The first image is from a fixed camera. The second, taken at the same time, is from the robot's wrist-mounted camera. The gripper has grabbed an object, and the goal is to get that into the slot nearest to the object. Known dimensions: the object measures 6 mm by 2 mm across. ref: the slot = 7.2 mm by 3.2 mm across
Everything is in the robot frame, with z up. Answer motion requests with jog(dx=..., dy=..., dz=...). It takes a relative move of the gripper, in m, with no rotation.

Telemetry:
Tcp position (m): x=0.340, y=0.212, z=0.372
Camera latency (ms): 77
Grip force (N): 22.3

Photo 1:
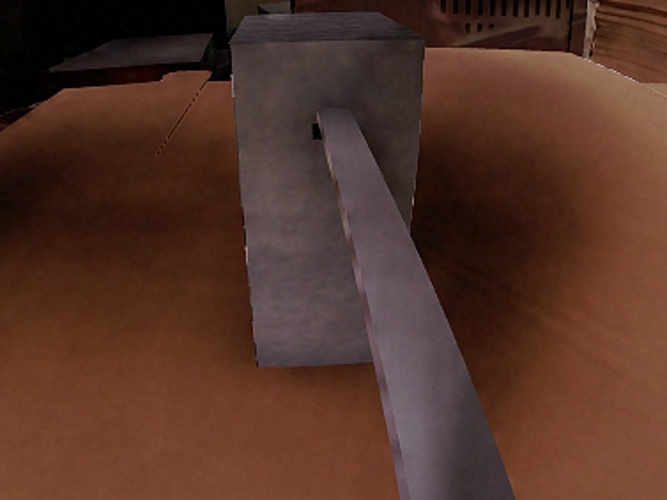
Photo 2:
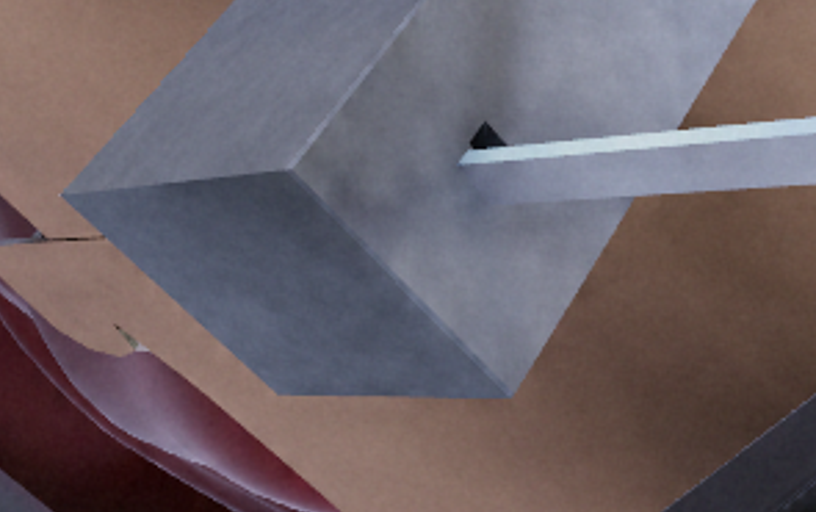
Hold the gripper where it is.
jog(dx=0.000, dy=0.000, dz=0.000)
